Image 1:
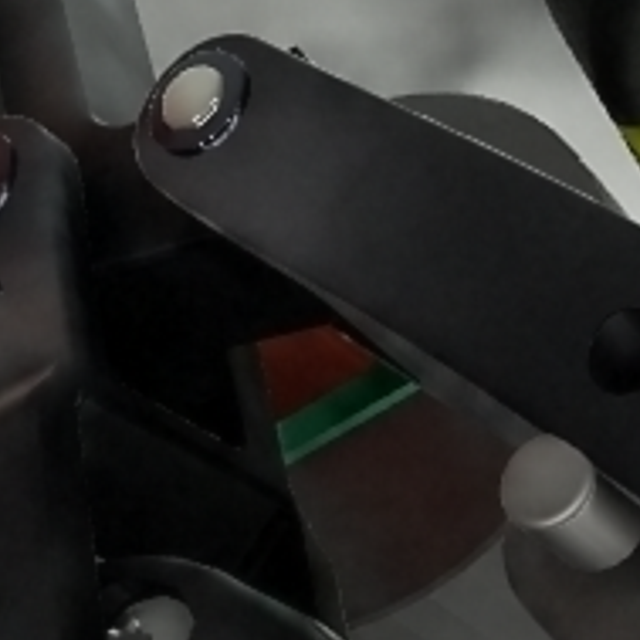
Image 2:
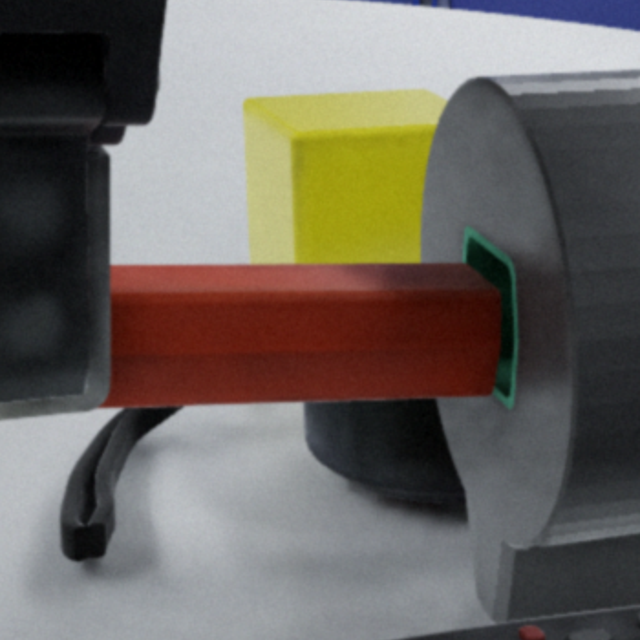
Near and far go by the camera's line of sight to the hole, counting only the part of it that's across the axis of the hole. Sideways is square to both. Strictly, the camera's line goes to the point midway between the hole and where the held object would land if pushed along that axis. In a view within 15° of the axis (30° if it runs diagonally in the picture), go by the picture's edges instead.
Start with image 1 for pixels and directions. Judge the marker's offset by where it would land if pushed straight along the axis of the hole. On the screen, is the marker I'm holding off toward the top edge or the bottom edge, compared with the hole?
bottom
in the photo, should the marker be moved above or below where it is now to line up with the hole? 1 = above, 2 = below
1
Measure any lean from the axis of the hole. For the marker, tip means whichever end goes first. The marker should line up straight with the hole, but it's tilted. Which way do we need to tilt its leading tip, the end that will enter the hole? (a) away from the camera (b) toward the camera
b
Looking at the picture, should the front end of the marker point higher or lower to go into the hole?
lower
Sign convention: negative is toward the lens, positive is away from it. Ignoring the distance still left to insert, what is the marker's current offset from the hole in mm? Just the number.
2.1
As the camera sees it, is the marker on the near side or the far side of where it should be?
the far side
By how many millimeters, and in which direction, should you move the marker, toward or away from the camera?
2.1 mm toward the camera
